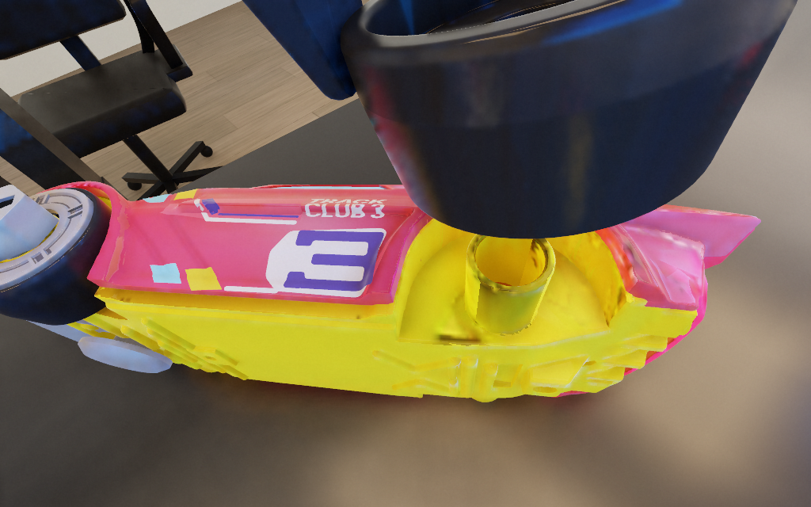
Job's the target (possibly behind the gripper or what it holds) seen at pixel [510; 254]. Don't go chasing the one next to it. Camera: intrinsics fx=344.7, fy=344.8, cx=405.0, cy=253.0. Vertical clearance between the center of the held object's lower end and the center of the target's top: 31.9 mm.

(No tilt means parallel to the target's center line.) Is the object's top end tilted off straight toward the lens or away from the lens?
Away from the lens, 5 degrees.

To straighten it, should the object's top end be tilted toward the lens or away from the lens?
Toward the lens, 5 degrees.

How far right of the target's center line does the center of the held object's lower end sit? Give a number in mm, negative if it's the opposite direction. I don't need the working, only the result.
0.1
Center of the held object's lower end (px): (535, 139)
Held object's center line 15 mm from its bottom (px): (532, 35)
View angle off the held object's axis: 59°
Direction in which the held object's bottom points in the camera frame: [0.29, 0.66, 0.69]
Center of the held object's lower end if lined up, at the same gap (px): (535, 139)
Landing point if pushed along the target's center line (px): (510, 254)
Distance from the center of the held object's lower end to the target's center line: 0.1 mm
